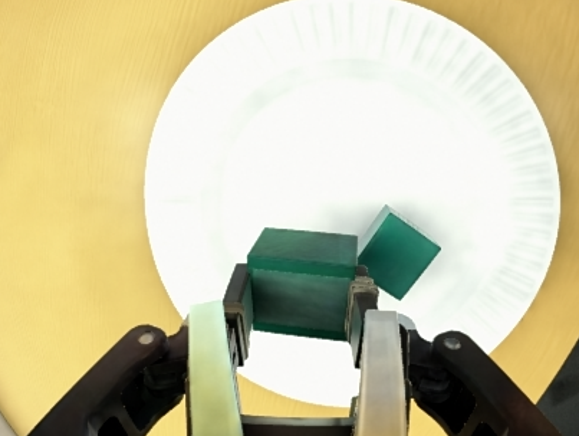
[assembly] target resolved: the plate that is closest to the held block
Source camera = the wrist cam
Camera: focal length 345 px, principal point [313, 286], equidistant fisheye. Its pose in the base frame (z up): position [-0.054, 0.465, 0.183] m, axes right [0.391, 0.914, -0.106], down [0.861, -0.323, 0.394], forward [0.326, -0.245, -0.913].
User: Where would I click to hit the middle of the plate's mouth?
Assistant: [343, 218]

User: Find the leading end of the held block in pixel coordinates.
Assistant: [309, 266]

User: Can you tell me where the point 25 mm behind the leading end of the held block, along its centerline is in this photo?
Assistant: [300, 299]

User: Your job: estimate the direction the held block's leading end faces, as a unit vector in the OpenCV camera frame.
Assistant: [0.14, -0.55, 0.82]

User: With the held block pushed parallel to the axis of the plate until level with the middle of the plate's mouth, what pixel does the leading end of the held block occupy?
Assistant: [315, 250]

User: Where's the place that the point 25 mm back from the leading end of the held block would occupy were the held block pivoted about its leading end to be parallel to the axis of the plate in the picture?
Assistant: [302, 289]

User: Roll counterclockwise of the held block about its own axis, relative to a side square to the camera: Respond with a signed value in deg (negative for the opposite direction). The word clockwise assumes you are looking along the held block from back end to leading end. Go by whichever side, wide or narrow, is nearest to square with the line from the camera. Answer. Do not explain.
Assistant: 12

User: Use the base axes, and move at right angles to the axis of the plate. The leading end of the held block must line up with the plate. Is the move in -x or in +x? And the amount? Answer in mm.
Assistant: -x, 10.7 mm

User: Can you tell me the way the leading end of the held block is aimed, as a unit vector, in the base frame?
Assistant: [-0.15, 0.10, -0.98]

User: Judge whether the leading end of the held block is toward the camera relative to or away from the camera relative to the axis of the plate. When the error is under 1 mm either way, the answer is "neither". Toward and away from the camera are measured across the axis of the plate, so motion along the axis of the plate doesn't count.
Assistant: away

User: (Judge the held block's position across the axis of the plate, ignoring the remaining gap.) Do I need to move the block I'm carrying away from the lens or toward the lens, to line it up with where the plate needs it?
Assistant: I need to move it toward the lens.

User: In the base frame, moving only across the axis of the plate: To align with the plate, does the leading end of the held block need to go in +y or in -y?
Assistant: +y

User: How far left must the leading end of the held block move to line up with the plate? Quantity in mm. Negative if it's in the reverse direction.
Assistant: -10.0

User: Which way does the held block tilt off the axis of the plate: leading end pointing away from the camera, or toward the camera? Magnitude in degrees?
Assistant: toward, 11 deg

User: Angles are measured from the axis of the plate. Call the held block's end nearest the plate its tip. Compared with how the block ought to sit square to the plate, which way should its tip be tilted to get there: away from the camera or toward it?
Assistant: Away from the camera

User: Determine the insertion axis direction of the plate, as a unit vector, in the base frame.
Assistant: [0.00, 0.00, -1.00]
